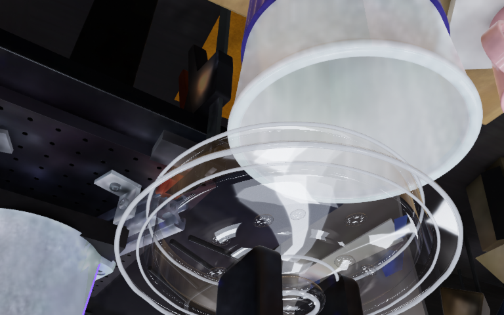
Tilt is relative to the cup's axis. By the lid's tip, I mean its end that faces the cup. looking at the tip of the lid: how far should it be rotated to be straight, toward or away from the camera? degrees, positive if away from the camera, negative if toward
-9°
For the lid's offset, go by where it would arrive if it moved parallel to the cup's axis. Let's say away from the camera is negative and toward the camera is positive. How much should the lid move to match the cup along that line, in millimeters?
-11.5 mm
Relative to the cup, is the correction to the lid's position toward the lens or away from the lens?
Away from the lens
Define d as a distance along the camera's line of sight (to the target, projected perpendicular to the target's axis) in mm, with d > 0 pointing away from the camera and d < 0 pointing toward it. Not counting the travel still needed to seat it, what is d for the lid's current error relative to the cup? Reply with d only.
-11.5
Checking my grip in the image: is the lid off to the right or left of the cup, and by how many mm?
Left, 22.6 mm
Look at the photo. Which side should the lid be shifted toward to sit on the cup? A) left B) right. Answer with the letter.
B
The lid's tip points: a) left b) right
a
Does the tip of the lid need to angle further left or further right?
Further right
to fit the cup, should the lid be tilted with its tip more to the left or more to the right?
right
